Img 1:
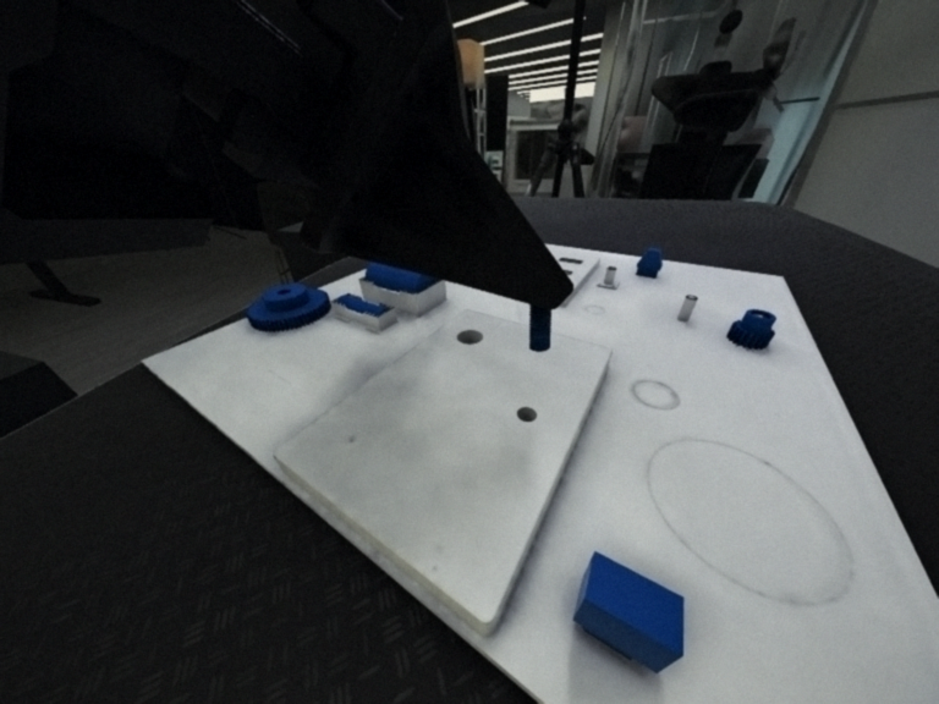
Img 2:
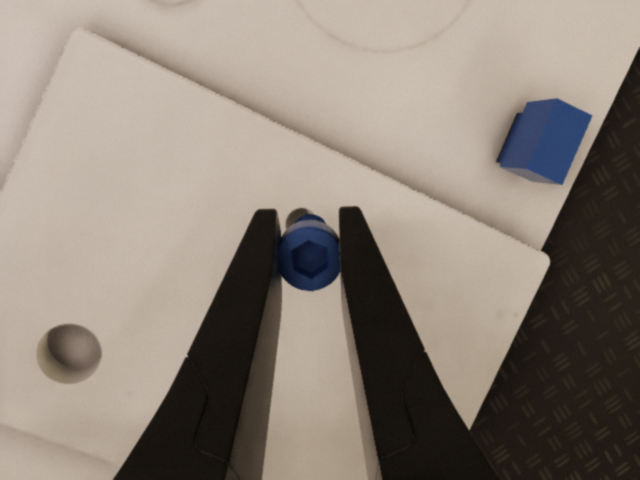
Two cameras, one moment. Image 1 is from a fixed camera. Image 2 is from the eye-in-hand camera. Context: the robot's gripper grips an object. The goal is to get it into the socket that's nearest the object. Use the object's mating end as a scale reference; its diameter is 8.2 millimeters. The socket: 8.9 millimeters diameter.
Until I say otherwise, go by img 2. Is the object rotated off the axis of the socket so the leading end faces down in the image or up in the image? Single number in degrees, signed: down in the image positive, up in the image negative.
-4

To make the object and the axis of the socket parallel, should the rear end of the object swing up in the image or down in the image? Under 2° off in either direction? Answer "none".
Up

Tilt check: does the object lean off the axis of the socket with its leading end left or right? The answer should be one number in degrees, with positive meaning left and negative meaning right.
-9

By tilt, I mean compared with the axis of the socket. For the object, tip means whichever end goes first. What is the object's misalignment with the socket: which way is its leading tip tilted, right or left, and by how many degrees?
Right, 9 degrees

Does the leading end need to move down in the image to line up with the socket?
Yes

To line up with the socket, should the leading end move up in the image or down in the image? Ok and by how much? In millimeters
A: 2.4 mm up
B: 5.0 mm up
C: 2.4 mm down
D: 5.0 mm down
C
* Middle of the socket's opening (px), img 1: (526, 414)
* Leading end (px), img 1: (539, 347)
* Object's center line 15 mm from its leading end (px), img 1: (540, 312)
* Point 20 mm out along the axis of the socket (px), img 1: (530, 381)
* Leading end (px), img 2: (310, 231)
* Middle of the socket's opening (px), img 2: (301, 224)
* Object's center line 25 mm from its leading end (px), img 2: (309, 256)
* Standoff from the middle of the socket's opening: 35.3 mm
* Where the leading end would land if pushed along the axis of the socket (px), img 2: (290, 215)
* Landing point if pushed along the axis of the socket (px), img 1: (531, 409)

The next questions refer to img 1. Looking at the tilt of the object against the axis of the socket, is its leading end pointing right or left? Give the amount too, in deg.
Right, 5°

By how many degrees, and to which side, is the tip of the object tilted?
5° to the right
